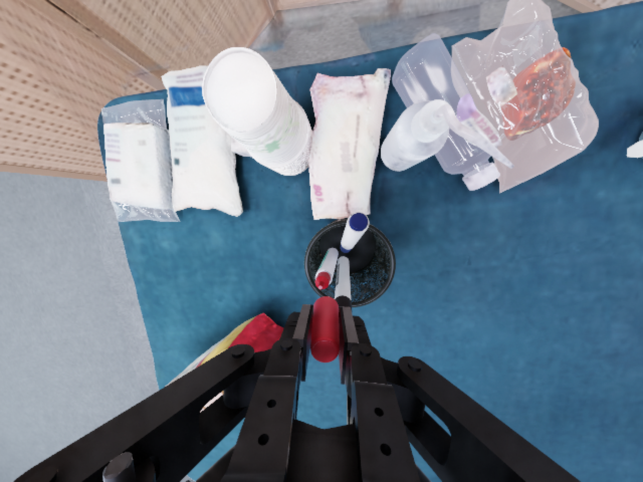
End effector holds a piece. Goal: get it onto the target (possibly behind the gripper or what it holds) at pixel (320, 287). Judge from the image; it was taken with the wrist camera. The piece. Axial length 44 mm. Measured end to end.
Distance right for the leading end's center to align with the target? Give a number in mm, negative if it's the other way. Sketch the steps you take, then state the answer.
Leading end at (326, 308), target at (320, 287)
Gap along the axis ≈ 28.9 mm
Pushed straight on, it lands at (328, 291)
Its miss has a component of 8.9 px right
Scale that way ≈ 1.21 px/mm
Offset = 8.9 / 1.21 = 7.4 mm
So: -7.4

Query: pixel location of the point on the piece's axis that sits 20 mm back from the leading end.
(325, 324)

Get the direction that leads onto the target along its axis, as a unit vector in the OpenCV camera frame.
[0.10, -0.17, 0.98]

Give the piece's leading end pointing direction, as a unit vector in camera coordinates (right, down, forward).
[0.03, -0.17, 0.98]

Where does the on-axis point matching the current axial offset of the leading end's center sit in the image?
(316, 303)

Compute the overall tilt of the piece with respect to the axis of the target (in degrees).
4°
